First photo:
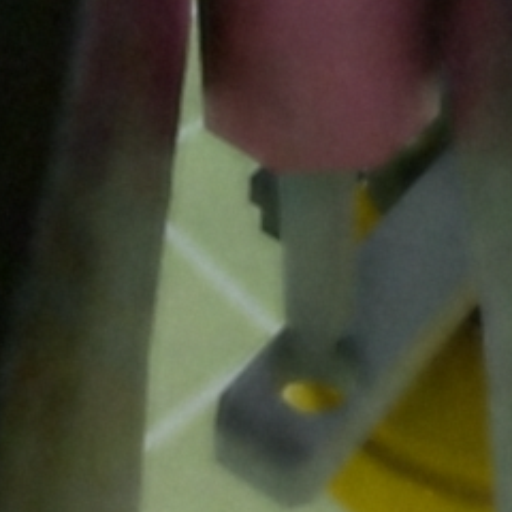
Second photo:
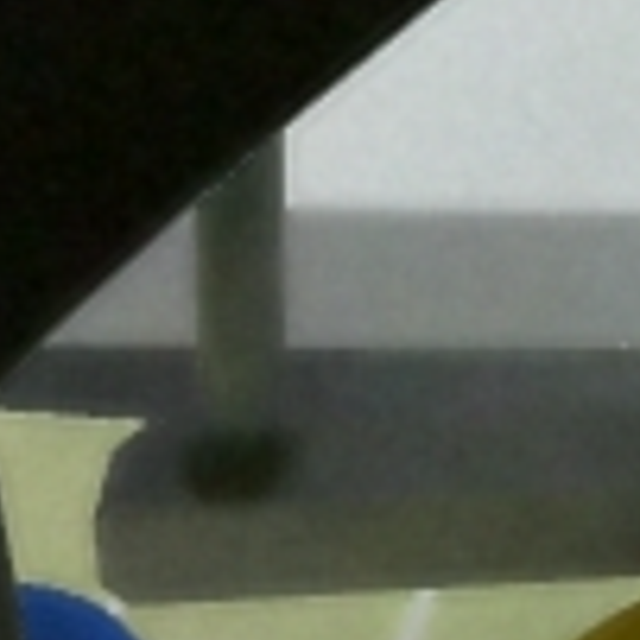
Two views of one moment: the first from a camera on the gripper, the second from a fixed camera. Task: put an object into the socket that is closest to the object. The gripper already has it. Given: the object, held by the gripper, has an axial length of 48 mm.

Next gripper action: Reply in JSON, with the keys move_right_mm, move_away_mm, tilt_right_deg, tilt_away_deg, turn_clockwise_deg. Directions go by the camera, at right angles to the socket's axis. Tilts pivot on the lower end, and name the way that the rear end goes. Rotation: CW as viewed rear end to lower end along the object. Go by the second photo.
{"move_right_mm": -0.6, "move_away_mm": -0.3, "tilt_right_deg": -2, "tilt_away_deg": -5, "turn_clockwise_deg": 0}
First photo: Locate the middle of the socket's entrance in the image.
(314, 370)
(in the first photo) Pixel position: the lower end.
(317, 347)
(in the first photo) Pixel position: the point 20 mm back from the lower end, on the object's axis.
(317, 158)
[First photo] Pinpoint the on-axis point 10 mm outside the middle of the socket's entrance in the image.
(322, 290)
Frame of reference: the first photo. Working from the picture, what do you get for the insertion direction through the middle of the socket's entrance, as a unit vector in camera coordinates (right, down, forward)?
[-0.10, 0.73, 0.68]
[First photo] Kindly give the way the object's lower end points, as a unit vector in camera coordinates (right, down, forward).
[-0.04, 0.77, 0.64]
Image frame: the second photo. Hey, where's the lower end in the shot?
(243, 432)
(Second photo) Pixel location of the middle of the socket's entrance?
(234, 463)
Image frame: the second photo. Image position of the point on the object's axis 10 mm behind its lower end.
(241, 286)
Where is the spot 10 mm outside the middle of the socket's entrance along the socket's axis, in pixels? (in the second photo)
(227, 326)
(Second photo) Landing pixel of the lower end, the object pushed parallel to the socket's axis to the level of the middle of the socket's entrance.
(244, 459)
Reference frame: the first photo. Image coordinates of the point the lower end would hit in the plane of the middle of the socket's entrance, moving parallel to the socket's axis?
(315, 363)
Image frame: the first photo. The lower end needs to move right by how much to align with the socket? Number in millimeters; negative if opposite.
0.0
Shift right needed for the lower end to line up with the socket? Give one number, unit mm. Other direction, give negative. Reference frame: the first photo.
0.0
